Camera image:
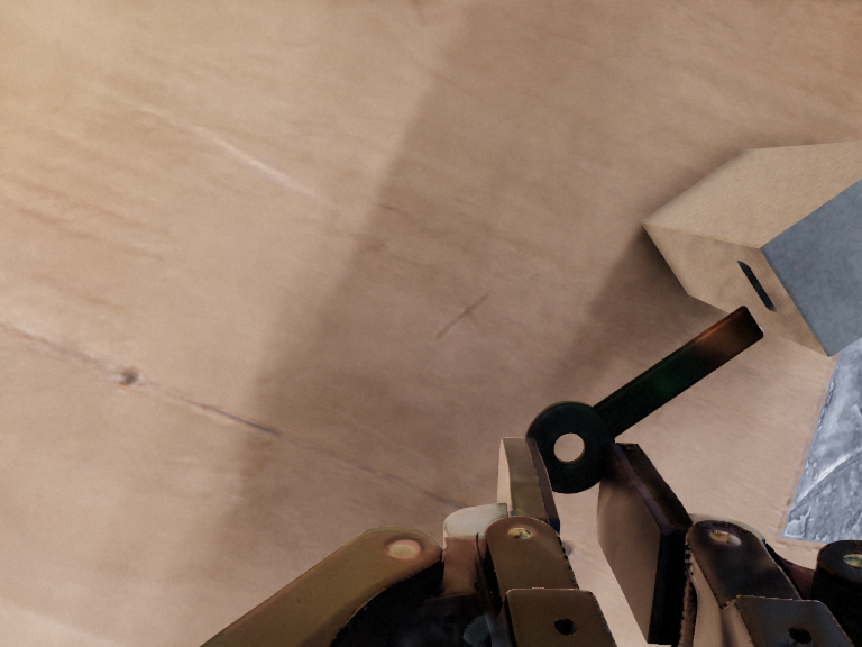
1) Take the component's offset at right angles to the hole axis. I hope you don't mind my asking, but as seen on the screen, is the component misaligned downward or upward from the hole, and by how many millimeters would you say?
Downward, 5.3 mm
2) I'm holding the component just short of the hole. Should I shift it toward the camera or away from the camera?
I should shift it toward the camera.
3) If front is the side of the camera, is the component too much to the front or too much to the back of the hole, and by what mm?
Too much to the back, 2.7 mm.
